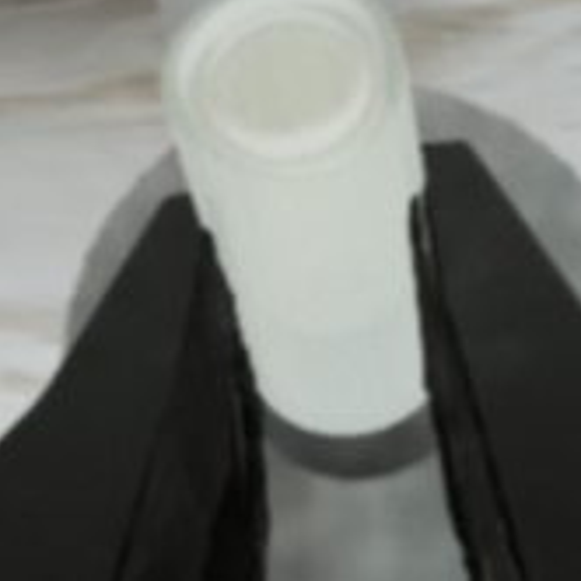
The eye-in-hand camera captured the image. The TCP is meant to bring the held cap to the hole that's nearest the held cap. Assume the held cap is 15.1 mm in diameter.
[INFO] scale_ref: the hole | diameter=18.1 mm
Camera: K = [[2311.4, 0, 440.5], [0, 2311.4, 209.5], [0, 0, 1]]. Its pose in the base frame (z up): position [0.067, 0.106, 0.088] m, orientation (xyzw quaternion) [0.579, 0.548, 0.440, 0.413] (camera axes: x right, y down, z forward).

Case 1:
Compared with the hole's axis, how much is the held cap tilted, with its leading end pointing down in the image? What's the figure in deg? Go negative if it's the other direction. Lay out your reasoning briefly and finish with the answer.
Leading end at (348, 342)
30 mm back along its center line: (297, 124)
If it were straight, that would be at (323, 234)
The difference has a component of 114.4 px up in the image
At about 15.65 px/mm, that's 114.4 / 15.65 = 7.3 mm
Its back end leans asin(7.3 / 30) = 14° that way, so its leading end points down in the image
Answer: 14
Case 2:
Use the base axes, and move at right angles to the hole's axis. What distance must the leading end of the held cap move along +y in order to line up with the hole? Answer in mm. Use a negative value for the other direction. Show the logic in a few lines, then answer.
Move right ≈ 0.2 mm, along [0.00, 1.00, 0.06]
Move down in the image ≈ -0.1 mm, along [0.00, -0.06, 1.00]
y: 0.2 × 1.0 + -0.1 × -0.06 = 0.2 mm
Answer: 0.2
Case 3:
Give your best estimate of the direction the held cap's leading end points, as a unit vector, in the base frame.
[0.97, 0.05, 0.25]
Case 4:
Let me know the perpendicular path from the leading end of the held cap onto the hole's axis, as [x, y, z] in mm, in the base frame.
[0.0, 0.3, -0.1]
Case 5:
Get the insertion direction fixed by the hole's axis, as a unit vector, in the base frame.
[1.00, 0.00, 0.00]
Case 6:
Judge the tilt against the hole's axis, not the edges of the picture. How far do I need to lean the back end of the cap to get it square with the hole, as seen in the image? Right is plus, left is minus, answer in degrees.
3°
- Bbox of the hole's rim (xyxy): [238, 248, 474, 479]
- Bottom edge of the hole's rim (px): (355, 480)
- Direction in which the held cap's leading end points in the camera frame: [0.07, 0.50, 0.86]
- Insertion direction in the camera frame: [0.01, 0.27, 0.96]
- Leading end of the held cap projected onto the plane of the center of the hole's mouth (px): (353, 363)
